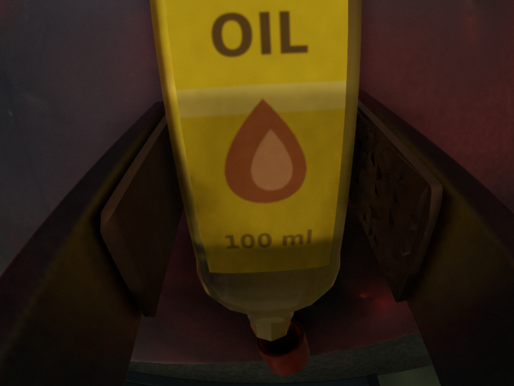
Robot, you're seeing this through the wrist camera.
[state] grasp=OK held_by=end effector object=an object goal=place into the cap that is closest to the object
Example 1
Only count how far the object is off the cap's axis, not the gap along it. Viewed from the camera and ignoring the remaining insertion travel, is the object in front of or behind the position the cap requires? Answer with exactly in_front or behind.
behind
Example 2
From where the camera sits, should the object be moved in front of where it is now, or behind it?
in front
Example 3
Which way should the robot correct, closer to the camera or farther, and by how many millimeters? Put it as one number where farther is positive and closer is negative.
-2.1 mm
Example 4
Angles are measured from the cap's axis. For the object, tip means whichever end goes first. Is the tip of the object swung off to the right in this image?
No.
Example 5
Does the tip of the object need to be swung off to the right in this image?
Yes.
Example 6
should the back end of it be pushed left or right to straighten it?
left
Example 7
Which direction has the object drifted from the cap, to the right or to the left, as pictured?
It has drifted to the left.
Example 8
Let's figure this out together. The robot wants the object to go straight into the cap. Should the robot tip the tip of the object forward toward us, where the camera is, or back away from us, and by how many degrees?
Forward toward us, 6 degrees.
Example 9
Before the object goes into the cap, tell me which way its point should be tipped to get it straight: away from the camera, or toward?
Toward
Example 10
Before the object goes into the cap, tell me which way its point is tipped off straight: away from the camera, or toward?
Away
